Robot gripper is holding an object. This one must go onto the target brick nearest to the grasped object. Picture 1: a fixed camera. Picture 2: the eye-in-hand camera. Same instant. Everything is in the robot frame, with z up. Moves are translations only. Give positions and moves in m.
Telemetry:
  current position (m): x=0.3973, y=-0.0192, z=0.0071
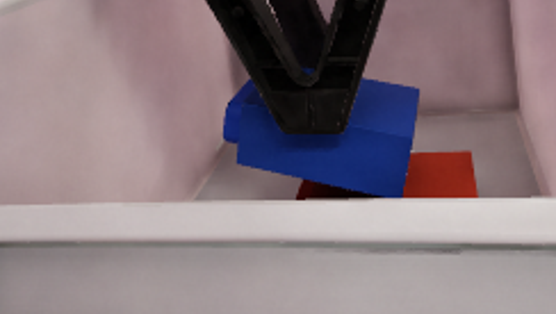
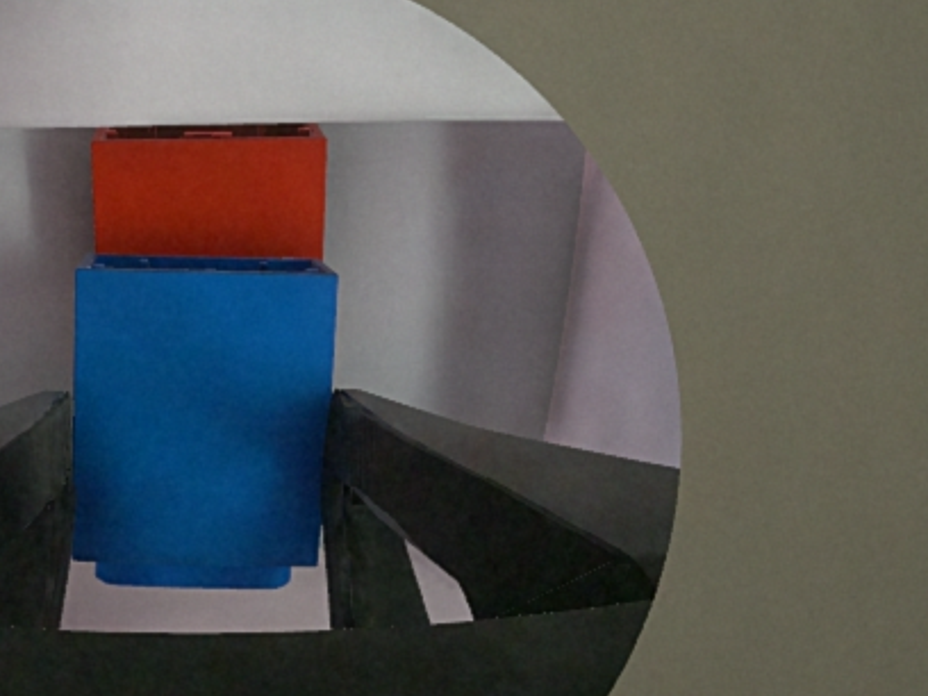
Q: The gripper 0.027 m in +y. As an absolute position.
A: x=0.3973, y=0.0078, z=0.0071

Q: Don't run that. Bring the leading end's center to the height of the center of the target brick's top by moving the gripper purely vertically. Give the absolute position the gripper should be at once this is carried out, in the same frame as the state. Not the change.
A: x=0.3973, y=-0.0192, z=0.0003
